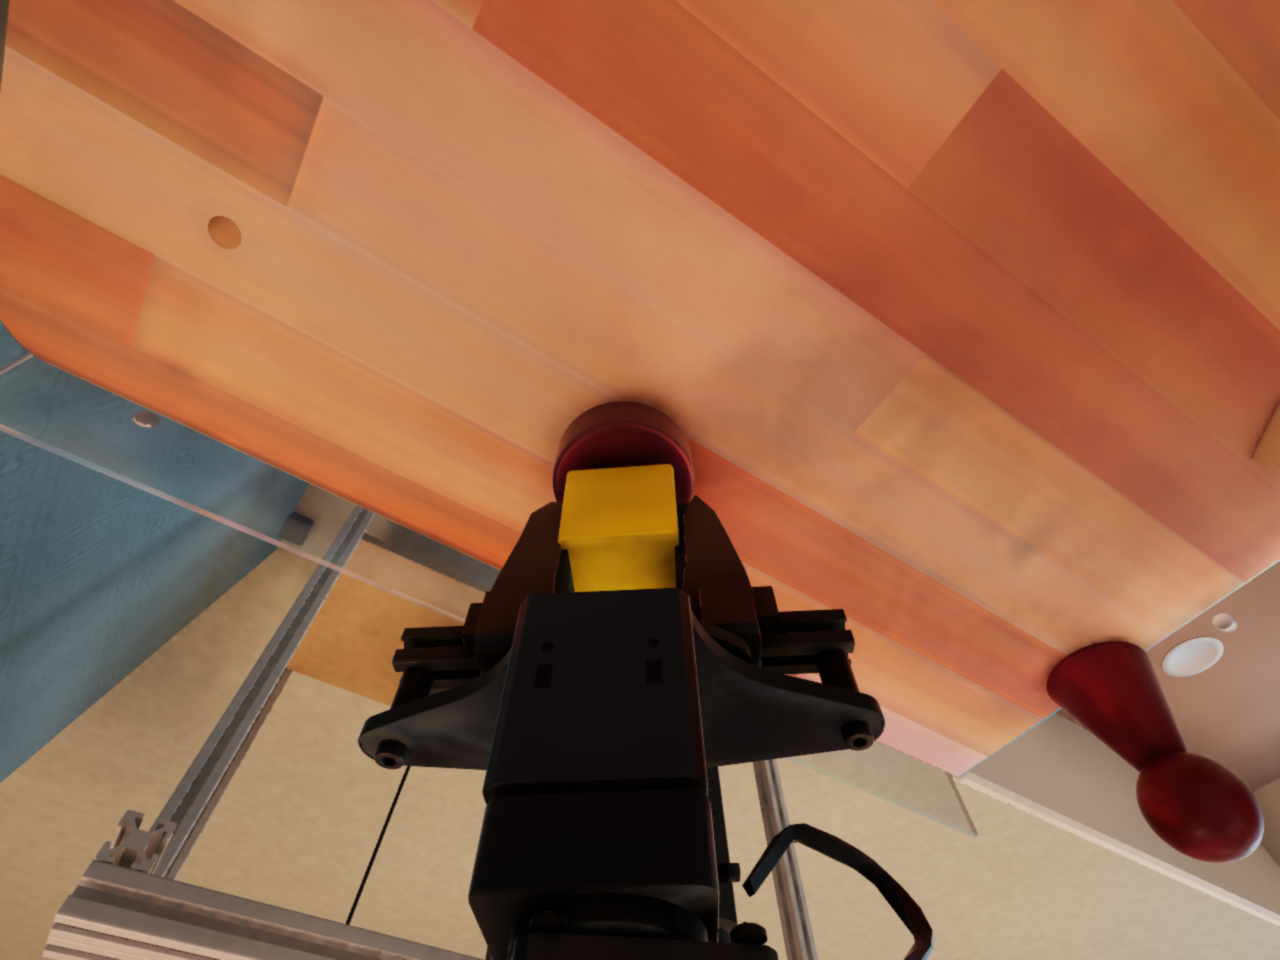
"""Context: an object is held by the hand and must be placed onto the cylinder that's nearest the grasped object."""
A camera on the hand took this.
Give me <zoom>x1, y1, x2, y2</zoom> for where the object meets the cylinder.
<zoom>460, 380, 700, 620</zoom>
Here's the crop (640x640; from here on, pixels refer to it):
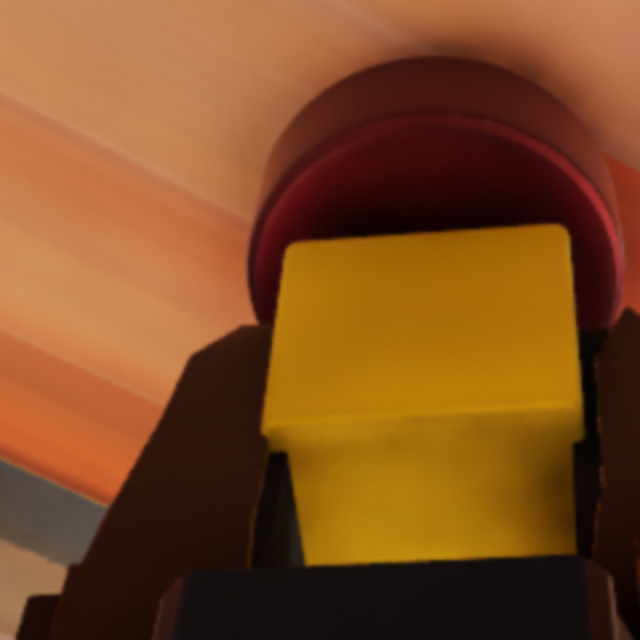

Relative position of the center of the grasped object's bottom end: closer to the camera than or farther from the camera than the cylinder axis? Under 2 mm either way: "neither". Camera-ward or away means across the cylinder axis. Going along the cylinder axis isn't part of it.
farther

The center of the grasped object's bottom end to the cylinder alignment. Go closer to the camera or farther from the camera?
closer

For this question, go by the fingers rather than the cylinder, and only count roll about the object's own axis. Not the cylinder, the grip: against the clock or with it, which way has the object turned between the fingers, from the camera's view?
against

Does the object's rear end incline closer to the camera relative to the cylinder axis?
no

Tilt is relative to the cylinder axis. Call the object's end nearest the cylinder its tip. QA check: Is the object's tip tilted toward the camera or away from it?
The tip is tilted 5° toward the camera.

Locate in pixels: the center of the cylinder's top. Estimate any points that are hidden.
(435, 287)

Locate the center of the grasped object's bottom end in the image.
(438, 334)

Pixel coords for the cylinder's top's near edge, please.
(438, 119)

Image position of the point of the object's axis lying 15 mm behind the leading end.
(436, 428)

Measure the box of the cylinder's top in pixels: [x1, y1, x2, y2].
[249, 121, 621, 436]

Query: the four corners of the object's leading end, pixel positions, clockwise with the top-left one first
(283, 238), (567, 218), (580, 422), (321, 439)

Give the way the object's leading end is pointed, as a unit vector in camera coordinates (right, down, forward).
[-0.01, -0.61, 0.79]

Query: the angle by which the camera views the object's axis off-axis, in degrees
40

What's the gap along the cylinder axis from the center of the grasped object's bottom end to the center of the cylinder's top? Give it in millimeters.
4.7 mm

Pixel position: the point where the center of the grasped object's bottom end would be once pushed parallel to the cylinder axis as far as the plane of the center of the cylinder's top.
(438, 310)
